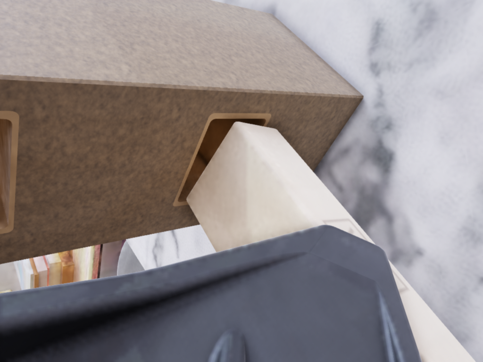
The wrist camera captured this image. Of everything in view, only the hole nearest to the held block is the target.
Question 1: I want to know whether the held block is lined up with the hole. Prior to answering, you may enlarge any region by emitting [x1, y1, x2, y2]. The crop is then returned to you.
[110, 40, 320, 250]
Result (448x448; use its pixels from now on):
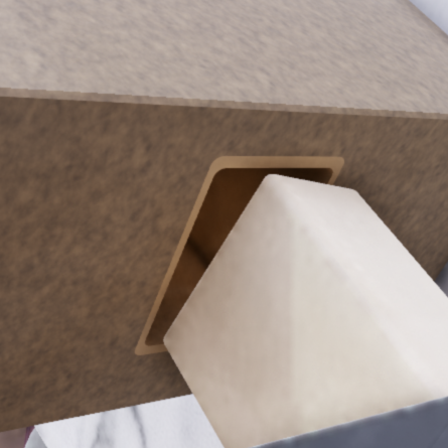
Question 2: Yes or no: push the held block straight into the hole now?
No. Twist the held block 10° counterclockwise, as seen from its rear end. Move the held block 2 mm left. Then slide it straight in.
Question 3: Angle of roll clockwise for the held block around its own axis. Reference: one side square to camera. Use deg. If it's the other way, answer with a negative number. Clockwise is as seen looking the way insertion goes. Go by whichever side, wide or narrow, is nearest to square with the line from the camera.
-34
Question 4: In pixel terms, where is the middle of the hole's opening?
[236, 260]
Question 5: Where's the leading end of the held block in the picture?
[256, 264]
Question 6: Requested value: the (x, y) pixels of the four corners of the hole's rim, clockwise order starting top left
[217, 167], [335, 167], [250, 330], [142, 347]
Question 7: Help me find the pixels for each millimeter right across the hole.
8.6
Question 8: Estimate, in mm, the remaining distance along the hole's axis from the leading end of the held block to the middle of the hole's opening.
2 mm
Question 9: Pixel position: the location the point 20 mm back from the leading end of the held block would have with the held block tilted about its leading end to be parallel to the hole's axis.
[350, 397]
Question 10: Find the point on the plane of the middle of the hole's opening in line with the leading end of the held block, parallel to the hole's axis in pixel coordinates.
[246, 250]
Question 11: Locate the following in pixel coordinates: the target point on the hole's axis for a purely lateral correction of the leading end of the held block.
[245, 273]
